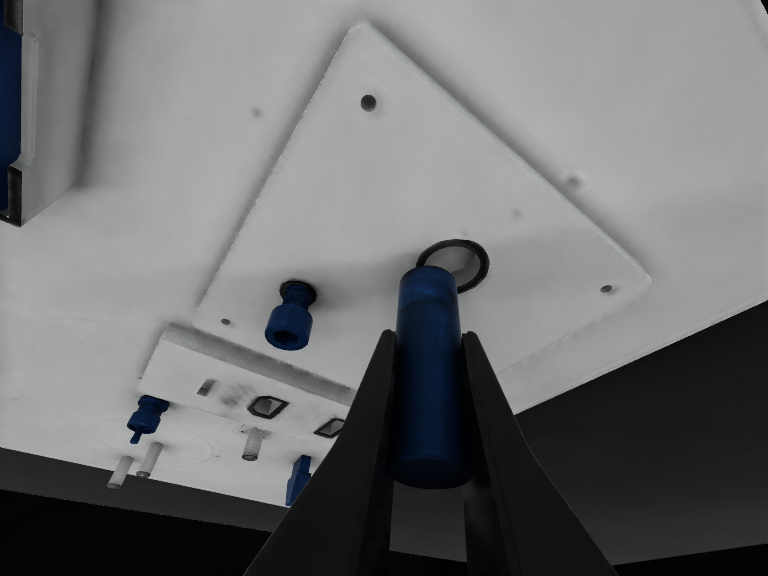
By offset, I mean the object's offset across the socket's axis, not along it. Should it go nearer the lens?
No
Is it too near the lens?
Yes
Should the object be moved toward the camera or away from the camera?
away from the camera
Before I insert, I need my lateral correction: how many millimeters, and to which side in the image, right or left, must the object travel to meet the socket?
7.5 mm, right
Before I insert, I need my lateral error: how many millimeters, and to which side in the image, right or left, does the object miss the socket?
7.5 mm, left
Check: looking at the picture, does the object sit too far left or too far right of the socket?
Too far left
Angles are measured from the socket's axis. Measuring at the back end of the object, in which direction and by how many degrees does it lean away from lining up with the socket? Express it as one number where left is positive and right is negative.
+3.2°
